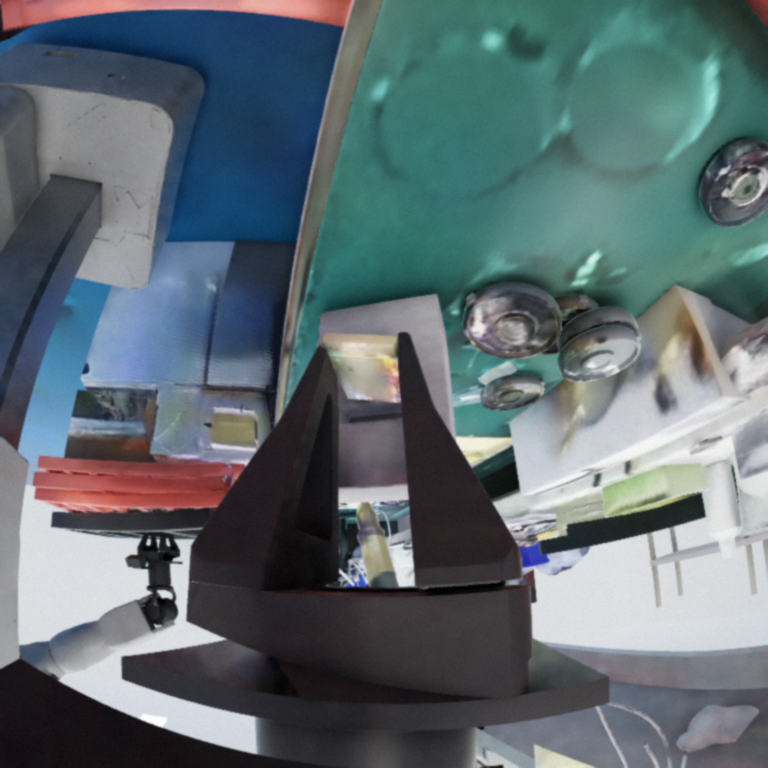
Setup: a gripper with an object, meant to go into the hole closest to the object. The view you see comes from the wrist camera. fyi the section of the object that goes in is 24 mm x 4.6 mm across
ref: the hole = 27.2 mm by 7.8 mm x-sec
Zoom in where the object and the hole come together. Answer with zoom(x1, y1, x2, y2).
zoom(300, 290, 480, 470)
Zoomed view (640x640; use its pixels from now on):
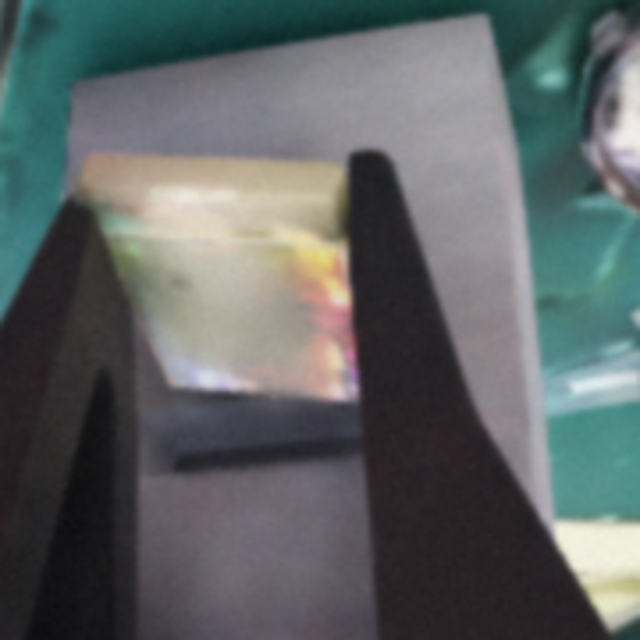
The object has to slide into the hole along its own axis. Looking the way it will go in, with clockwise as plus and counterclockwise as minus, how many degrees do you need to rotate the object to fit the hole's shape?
-11°
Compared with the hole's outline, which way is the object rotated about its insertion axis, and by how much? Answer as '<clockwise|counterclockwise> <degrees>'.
clockwise 11
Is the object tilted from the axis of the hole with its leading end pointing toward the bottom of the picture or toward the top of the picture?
down
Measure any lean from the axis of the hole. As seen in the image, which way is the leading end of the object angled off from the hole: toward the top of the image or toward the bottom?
bottom
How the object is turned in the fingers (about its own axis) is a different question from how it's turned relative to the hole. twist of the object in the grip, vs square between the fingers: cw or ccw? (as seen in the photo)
cw
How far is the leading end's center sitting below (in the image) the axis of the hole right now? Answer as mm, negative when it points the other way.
-2.7
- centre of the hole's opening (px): (252, 432)
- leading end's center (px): (282, 380)
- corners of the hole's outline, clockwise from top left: (135, 412), (375, 384), (378, 453), (133, 478)
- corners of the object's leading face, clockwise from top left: (180, 353), (399, 370), (391, 409), (169, 389)
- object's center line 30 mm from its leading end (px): (211, 198)
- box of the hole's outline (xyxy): [133, 384, 378, 478]
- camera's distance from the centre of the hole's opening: 15.3 cm
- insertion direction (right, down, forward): [0.24, 0.42, 0.87]
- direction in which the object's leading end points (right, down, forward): [0.19, 0.55, 0.81]
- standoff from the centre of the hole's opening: 6.7 mm
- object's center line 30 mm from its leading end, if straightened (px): (193, 242)
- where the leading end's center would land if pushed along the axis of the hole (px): (298, 404)
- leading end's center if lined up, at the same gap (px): (235, 409)
